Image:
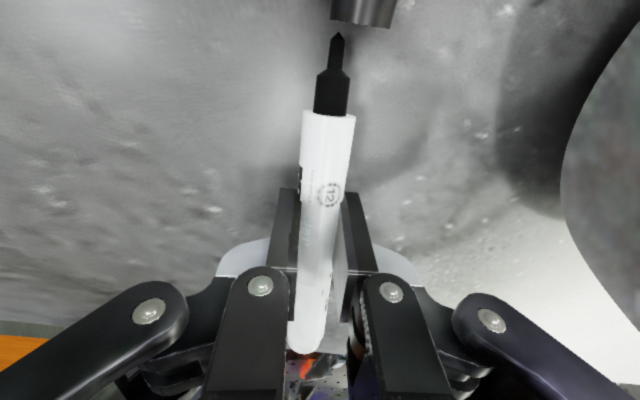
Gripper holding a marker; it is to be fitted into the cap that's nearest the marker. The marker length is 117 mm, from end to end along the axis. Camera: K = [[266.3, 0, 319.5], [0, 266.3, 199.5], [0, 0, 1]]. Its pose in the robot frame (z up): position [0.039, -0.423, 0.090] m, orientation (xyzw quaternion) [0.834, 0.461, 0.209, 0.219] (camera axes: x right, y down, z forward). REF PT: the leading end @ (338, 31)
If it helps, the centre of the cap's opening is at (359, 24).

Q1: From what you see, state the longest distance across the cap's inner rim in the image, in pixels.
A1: 41 px

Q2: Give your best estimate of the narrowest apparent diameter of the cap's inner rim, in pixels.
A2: 0 px

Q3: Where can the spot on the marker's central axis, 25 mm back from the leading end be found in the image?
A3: (327, 127)

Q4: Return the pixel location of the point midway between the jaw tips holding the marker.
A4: (316, 212)

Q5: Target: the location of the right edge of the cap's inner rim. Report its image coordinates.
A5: (379, 27)

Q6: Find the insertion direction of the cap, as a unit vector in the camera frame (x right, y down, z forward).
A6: [0.13, -0.82, -0.55]

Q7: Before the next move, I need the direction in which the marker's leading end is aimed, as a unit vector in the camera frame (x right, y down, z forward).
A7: [0.10, -0.91, -0.41]

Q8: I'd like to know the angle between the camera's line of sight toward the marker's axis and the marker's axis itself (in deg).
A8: 81 deg

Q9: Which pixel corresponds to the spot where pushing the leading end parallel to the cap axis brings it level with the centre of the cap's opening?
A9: (340, 21)

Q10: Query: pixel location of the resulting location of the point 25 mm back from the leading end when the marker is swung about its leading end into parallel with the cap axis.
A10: (325, 124)

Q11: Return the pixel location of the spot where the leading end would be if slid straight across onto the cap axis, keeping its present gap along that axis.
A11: (357, 34)

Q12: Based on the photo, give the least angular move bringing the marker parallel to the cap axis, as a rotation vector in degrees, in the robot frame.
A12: [6, 8, 0]

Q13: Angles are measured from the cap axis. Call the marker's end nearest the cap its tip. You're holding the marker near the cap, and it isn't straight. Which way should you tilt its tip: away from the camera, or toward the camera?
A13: toward

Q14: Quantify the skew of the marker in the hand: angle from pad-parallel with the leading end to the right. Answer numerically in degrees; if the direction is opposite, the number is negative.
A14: +1

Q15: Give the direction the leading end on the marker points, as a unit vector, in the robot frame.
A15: [-0.79, 0.59, -0.16]

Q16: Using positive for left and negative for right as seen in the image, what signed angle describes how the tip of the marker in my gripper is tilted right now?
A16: 2°

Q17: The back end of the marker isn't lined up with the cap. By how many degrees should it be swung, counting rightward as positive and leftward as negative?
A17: -2°

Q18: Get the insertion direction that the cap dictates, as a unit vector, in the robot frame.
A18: [-0.80, 0.60, 0.01]

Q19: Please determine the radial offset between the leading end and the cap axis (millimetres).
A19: 5.1 mm
